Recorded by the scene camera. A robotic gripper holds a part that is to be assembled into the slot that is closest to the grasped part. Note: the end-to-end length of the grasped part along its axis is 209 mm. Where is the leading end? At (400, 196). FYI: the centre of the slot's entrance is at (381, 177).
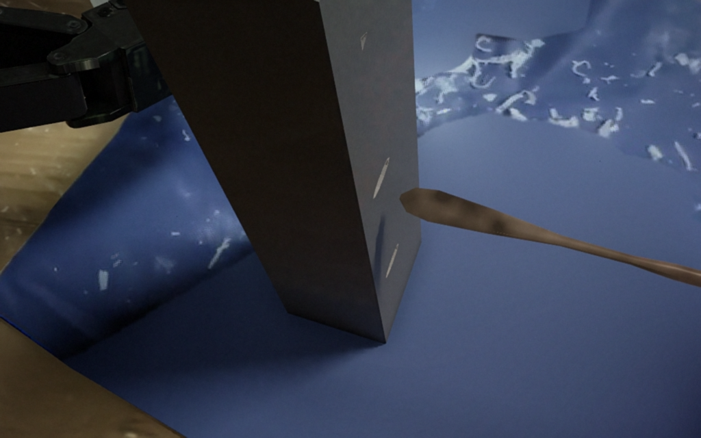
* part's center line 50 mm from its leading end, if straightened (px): (593, 248)
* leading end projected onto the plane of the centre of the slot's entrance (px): (383, 192)

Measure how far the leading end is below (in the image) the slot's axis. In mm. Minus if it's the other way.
3
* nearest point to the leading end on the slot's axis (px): (398, 182)
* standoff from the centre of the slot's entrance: 5 mm
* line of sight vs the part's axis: 79°

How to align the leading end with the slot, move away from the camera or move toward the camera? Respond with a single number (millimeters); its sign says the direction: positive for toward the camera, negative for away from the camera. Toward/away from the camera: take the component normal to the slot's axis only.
7

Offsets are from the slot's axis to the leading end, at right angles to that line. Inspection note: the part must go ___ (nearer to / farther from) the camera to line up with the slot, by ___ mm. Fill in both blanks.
Nearer to, 7 mm
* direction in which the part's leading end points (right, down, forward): [-0.93, -0.26, 0.25]
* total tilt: 1°
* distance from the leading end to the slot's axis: 8 mm
